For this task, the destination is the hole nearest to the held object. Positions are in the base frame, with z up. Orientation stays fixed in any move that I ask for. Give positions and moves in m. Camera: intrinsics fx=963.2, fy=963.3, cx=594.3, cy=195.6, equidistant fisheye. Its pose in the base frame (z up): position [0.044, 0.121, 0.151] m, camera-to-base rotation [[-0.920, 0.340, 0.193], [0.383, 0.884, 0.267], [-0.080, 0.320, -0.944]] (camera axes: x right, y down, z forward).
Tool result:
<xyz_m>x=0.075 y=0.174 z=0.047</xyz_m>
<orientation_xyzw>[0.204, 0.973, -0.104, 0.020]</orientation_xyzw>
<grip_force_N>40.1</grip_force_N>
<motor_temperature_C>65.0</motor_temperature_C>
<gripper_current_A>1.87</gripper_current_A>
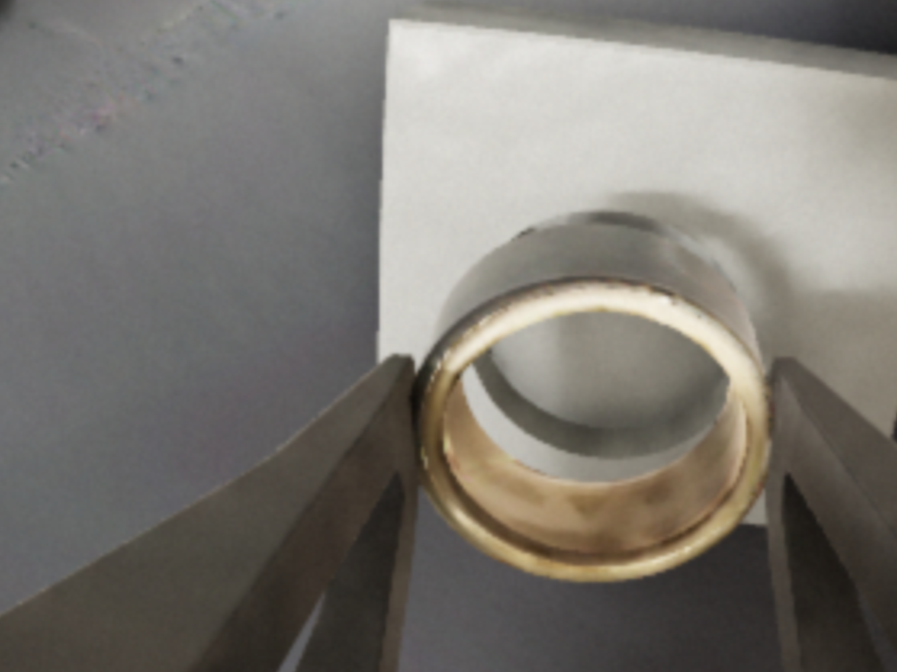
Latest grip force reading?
40.1 N

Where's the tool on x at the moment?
0.075

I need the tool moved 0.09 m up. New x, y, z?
x=0.075 y=0.174 z=0.137

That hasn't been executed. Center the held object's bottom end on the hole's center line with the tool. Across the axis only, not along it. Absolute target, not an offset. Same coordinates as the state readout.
x=0.079 y=0.183 z=0.047
